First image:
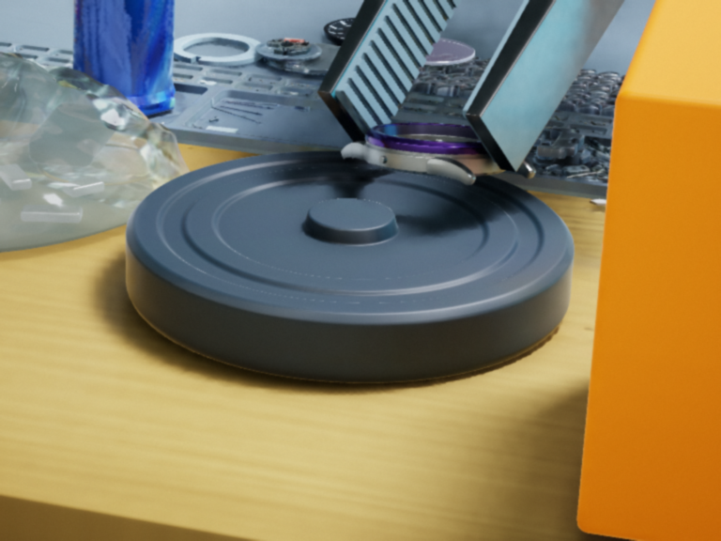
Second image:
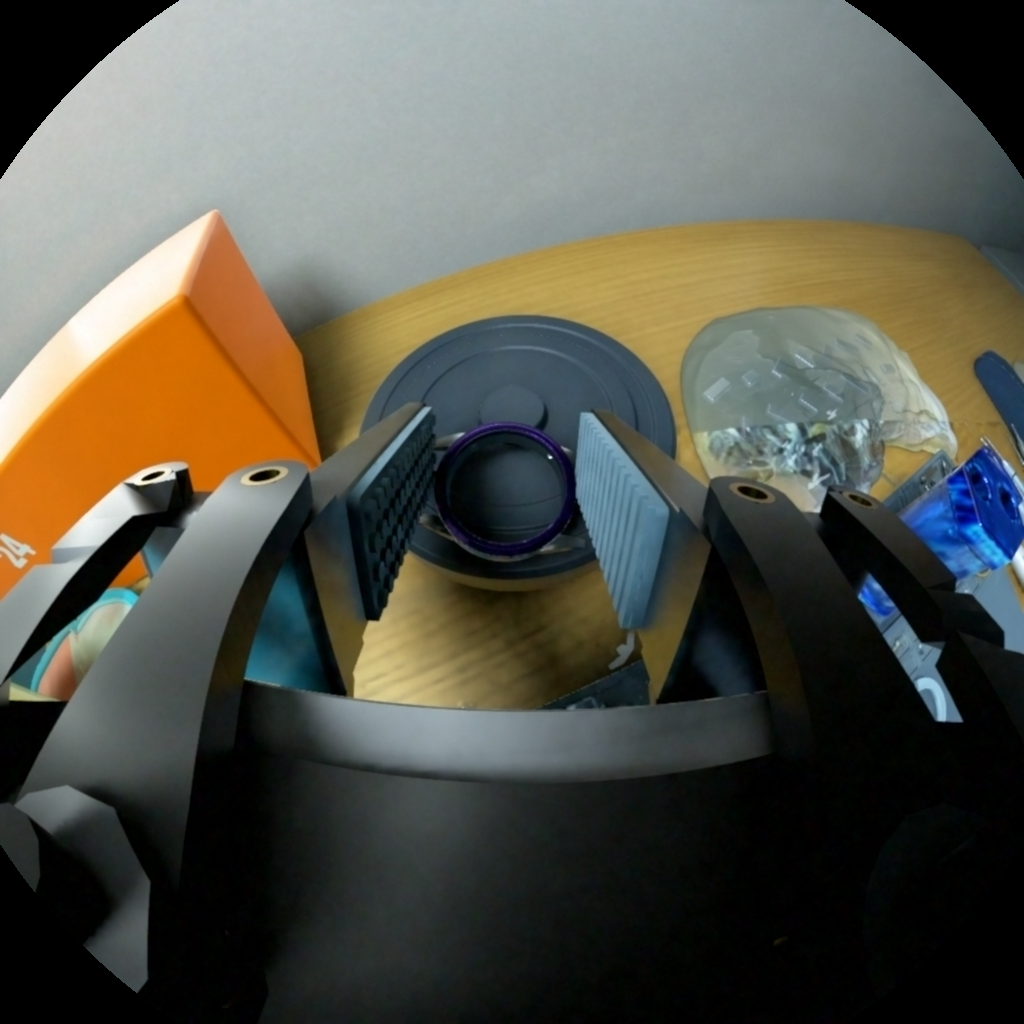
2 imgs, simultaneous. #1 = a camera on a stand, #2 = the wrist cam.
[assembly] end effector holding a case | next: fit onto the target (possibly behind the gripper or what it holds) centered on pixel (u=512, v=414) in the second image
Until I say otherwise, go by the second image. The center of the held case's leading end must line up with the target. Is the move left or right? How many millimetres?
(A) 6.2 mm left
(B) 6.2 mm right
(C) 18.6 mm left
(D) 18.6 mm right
B

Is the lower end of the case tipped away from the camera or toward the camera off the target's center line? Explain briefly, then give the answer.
If it were straight, the case would be seen about 28° from end-on
It's seen about 18° from end-on
Its back end leans 28 - 18 = 10° toward the camera, so its lower end points away from the camera
Final answer: Away

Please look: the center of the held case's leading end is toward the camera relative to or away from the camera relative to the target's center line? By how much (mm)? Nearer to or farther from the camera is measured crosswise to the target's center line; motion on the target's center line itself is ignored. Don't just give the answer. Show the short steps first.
The second image: lower end at (505, 495), target at (512, 414)
The first image: lower end at (436, 168), target at (350, 224)
Let g be the gap along the axis, d the offset away from the second image's camera, and s the offset to the right in the second image
s ≈ -6.2 mm
In the second image it looks -22.5 mm out along the axis: 0.62 g + 0.78 d + 0.03 s = -22.5
In the first image it looks 15.6 mm out along the axis: 0.93 g - 0.32 d + 0.18 s = 15.6
Solving: g = 6.4 mm, d = -33.7 mm
Final answer: Toward, 33.7 mm
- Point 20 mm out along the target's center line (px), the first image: (353, 150)
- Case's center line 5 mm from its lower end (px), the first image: (437, 150)
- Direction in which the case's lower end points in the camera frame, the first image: [-0.05, 0.98, 0.20]
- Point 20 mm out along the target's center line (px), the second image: (507, 374)
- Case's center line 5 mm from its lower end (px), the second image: (505, 489)
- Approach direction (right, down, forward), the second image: [0.08, 0.42, 0.90]
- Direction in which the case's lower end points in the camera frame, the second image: [-0.03, 0.27, 0.96]
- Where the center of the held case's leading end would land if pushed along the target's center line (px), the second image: (507, 504)
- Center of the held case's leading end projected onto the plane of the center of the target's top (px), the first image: (435, 191)

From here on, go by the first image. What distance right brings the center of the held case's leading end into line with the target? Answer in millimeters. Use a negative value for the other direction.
-21.5

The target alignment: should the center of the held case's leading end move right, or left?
Left
